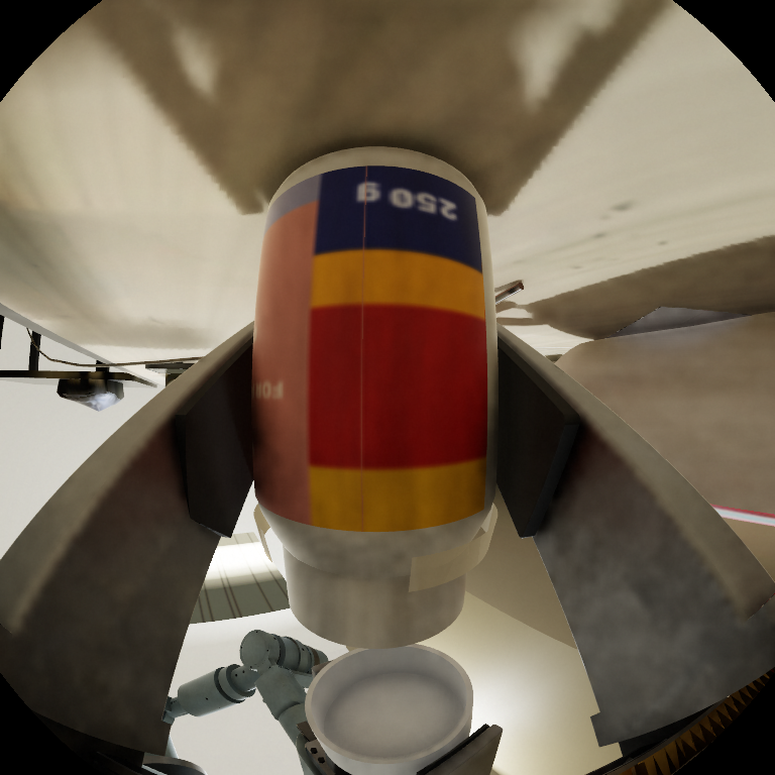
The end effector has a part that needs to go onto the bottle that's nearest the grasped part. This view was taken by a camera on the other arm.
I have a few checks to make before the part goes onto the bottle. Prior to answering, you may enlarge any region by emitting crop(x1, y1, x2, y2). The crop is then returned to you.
crop(290, 355, 710, 775)
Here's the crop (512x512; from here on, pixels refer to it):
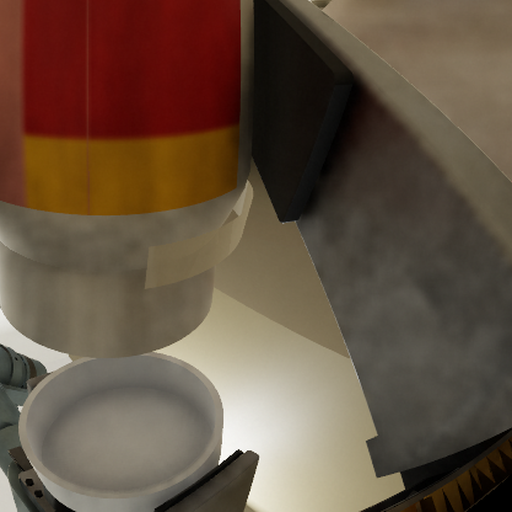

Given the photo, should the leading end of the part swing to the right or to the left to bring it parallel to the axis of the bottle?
Right

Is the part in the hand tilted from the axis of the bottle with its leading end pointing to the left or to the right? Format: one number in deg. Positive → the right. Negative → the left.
-6.7

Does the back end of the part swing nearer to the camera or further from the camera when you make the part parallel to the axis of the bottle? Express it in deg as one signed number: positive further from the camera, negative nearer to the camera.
-4.7

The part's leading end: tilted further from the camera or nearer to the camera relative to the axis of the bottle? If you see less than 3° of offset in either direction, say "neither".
Nearer

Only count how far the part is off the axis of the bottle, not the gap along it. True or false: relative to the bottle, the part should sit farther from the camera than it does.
True

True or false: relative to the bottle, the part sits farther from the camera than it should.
False

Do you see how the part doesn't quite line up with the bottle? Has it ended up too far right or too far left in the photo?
It's ended up too far right.

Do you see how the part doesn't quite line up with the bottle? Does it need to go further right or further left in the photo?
It needs to go further left.

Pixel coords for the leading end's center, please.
(119, 415)

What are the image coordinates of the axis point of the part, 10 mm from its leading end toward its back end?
(123, 433)

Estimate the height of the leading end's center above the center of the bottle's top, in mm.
40.4

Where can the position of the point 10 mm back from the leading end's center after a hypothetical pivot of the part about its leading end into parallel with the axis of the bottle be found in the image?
(119, 435)

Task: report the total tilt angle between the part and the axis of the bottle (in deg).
8.1
